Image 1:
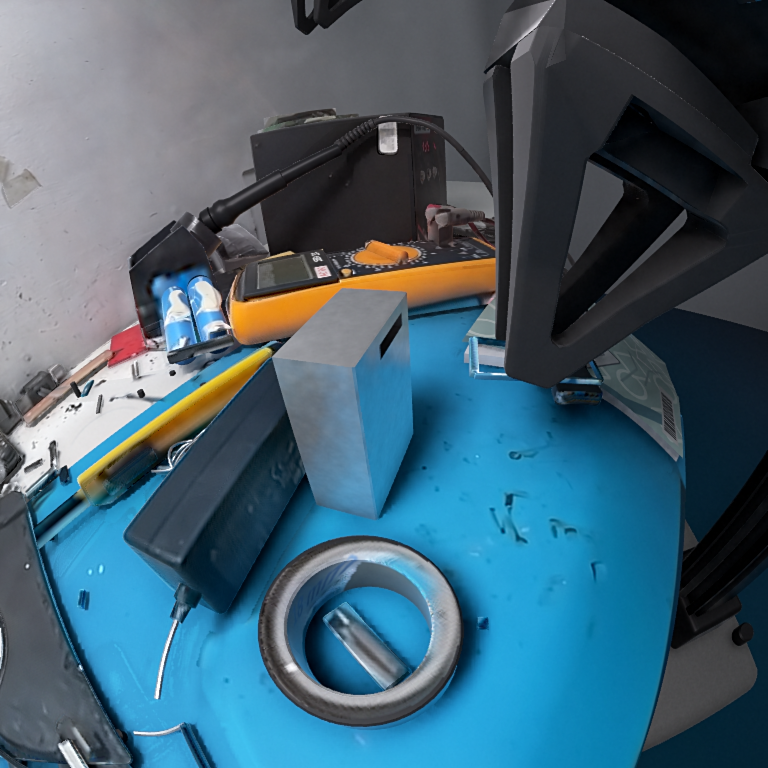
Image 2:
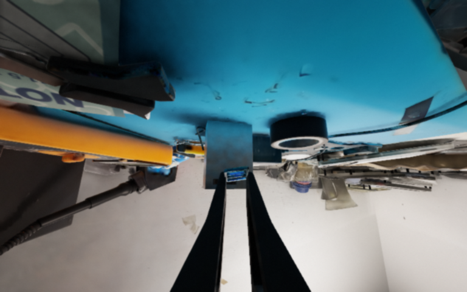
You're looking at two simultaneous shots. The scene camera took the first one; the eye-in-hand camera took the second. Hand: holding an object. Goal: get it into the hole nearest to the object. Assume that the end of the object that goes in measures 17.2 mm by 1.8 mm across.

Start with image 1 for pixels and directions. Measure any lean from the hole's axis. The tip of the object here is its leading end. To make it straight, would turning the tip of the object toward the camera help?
No
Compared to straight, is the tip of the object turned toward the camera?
Yes
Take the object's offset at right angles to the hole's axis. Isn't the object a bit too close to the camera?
Yes
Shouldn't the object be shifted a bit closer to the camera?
No
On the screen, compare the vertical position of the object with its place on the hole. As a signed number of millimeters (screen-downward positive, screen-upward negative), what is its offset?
+3.5 mm
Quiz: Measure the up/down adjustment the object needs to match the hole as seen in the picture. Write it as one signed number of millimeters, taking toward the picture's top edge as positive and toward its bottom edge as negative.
+3.5 mm
